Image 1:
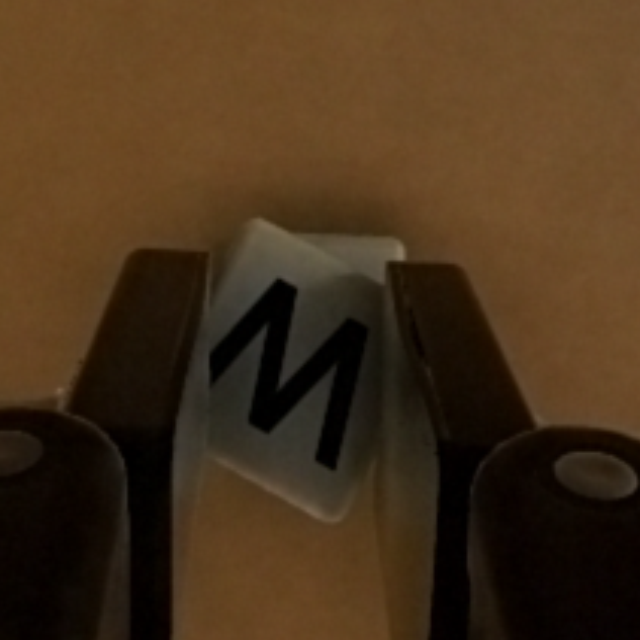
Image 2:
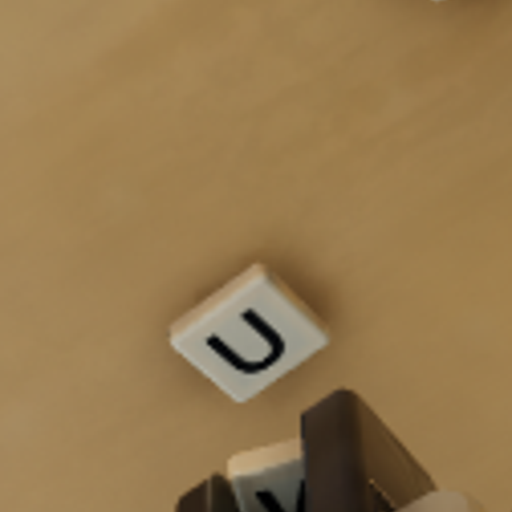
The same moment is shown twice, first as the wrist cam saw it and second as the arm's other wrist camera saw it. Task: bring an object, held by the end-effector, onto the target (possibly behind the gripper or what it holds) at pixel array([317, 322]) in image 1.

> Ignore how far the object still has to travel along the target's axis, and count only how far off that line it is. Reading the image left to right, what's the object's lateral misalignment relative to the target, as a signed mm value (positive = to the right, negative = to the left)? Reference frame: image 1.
-2 mm

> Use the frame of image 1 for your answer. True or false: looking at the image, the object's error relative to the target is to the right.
False

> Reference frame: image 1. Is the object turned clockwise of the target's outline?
Yes.

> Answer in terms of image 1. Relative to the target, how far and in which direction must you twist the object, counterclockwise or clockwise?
Twist it 26° counterclockwise.

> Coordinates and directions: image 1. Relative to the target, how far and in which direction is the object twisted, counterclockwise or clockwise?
It's twisted 26° clockwise.
